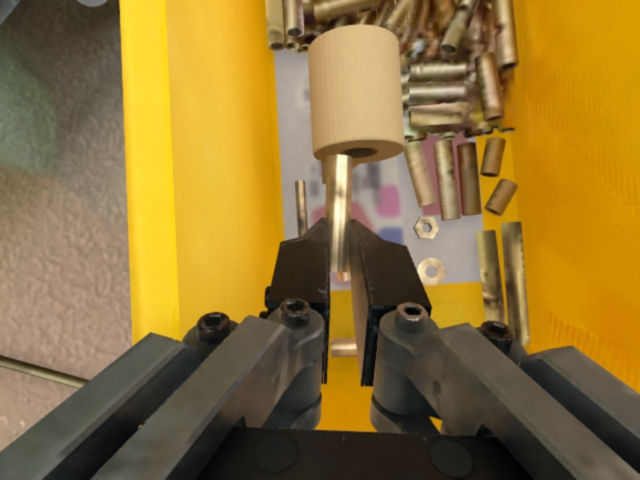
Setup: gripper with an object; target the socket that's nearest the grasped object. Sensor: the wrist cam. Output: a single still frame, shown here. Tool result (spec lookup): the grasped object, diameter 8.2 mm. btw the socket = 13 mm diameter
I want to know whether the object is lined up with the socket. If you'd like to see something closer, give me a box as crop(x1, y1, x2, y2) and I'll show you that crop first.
crop(300, 130, 440, 270)
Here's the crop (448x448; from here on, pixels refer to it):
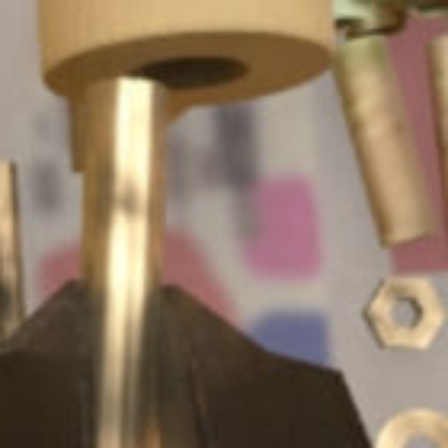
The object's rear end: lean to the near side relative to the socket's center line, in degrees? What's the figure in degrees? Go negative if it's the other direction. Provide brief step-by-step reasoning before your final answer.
If it were straight, the object would be seen about 76° from end-on
It's seen about 75° from end-on
Its rear end leans 76 - 75 = 1° to the near side, so its leading end points to the far side
Answer: 1
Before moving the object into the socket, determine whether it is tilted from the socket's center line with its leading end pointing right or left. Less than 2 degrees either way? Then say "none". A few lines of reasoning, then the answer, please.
Leading end at [127, 89]
30 mm back along its center line: [119, 383]
If it were straight, that would be at [142, 383]
The difference has a component of 23.6 px left
At about 9.95 px/mm, that's 23.6 / 9.95 = 2.4 mm
Its rear end leans asin(2.4 / 30) = 5° that way, so its leading end points right
Answer: right
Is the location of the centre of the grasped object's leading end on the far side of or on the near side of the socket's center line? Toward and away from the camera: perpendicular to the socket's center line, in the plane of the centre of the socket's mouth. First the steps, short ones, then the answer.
Leading end at [127, 89], socket at [187, 74]
Gap along the axis ≈ 2.4 mm
Pushed straight in, it lands at [125, 66]
Its miss has a component of 12.1 px to the near side
Scale that way ≈ 2.56 px/mm
Offset = 12.1 / 2.56 = 4.7 mm
Answer: near side
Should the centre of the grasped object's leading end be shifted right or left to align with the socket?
right
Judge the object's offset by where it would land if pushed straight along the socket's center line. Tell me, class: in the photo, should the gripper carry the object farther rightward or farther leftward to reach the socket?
It should carry it farther rightward.
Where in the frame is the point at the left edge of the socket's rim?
[124, 78]
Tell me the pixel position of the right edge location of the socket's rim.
[250, 69]
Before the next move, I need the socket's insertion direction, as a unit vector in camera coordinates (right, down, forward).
[-0.05, -1.00, 0.05]
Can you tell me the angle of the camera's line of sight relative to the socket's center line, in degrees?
75
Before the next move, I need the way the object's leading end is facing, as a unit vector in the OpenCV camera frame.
[0.03, -1.00, 0.06]
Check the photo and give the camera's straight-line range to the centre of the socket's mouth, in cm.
14.0 cm
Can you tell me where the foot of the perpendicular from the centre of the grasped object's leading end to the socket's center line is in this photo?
[188, 96]
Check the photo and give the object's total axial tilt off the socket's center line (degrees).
5
